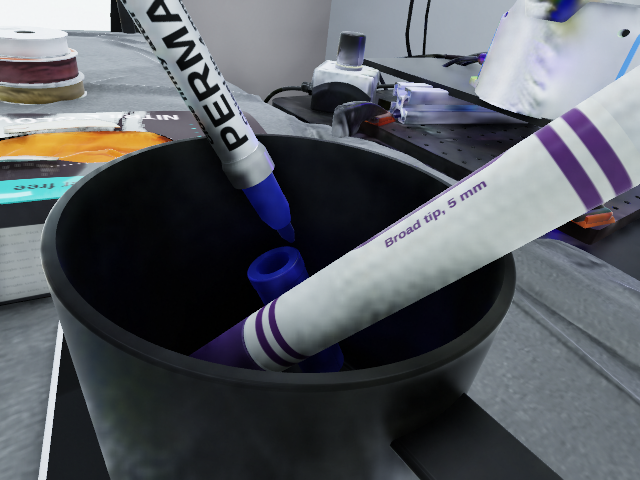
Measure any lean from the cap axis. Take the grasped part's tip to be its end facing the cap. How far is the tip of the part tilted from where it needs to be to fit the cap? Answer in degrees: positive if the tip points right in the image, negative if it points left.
+5°
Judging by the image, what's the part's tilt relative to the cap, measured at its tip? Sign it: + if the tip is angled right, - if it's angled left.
5°
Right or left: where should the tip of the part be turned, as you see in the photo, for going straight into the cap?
left
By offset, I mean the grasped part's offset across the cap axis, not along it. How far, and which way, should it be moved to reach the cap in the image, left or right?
7 mm left
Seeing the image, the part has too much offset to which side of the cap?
The right
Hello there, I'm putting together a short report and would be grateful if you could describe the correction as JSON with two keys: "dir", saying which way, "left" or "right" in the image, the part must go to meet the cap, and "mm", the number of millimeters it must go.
{"dir": "left", "mm": 7}
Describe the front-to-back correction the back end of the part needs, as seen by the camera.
Leaning away from the camera
